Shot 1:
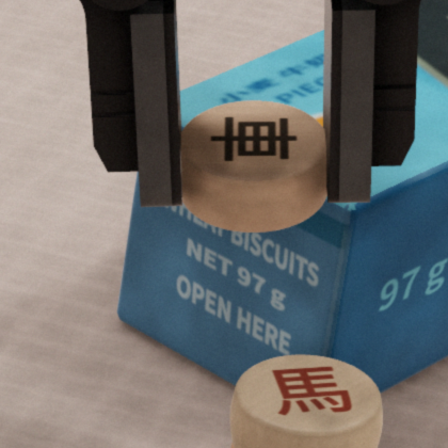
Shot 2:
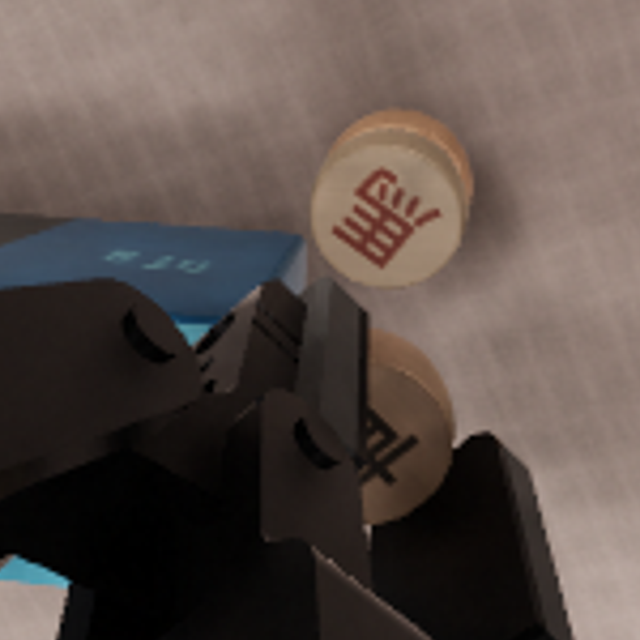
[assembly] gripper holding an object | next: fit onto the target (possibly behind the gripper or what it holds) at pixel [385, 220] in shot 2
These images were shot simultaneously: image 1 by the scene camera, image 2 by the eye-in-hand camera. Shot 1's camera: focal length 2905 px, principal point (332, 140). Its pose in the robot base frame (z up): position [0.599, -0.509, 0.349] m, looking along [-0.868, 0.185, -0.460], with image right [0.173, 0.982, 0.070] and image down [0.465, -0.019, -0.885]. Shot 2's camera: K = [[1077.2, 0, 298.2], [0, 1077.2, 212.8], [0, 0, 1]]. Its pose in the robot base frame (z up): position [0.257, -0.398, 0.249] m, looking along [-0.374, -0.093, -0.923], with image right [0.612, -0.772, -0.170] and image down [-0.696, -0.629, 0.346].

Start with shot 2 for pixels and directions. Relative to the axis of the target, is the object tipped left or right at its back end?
right
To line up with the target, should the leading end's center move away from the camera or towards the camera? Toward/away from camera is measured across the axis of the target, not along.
towards
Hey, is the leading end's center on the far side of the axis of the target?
yes
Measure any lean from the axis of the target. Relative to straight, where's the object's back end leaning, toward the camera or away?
It's leaning toward the camera.
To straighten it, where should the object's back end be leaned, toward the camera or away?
It should be leaned away from the camera.
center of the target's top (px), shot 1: (308, 390)
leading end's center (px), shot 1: (253, 192)
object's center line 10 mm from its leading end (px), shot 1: (253, 141)
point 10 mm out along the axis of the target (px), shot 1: (312, 339)
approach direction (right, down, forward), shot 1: [-0.07, 0.89, 0.46]
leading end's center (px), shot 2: (356, 405)
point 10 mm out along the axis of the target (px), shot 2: (378, 243)
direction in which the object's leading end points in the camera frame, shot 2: [0.05, -0.33, 0.94]
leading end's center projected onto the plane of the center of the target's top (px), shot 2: (380, 307)
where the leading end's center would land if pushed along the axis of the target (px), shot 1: (243, 353)
